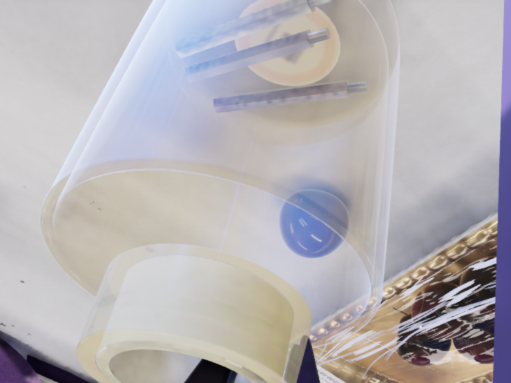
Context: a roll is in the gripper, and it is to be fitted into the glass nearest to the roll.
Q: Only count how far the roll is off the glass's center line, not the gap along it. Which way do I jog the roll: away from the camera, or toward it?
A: away
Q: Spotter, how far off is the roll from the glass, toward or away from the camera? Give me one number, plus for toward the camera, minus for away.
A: +16.8 mm
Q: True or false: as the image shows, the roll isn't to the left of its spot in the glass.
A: True
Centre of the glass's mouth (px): x=210, y=276
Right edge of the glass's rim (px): x=361, y=318
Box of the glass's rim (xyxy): [52, 168, 370, 348]
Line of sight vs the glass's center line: 60.4°
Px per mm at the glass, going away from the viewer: 2.1
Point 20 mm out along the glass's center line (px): x=187, y=354
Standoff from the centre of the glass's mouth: 15.4 mm
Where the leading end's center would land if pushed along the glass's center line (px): x=226, y=240
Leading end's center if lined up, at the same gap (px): x=193, y=335
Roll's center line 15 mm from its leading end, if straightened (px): x=189, y=373
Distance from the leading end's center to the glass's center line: 16.8 mm
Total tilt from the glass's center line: 0.8°
